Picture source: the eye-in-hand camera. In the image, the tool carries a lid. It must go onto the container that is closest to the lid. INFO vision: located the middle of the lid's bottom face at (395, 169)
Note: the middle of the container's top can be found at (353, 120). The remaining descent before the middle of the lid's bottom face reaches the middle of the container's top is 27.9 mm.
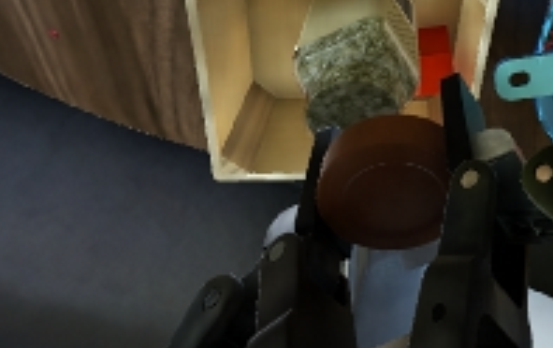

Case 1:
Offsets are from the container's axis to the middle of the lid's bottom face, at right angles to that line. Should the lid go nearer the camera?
No

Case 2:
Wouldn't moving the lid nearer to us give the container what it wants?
No

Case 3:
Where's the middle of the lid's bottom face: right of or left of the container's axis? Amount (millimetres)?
Right, 15.2 mm

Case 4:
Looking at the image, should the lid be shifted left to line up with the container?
Yes

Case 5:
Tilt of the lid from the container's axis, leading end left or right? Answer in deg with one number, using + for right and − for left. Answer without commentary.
2

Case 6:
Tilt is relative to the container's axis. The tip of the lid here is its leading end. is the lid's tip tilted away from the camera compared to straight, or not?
yes

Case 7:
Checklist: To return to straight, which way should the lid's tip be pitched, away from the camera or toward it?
The tip should be pitched 3° toward the camera.

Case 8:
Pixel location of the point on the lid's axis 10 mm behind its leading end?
(394, 197)

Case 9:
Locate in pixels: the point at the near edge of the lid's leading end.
(401, 112)

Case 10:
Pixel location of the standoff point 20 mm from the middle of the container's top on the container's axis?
(347, 165)

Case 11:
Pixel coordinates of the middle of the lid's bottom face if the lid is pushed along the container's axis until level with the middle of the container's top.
(396, 105)
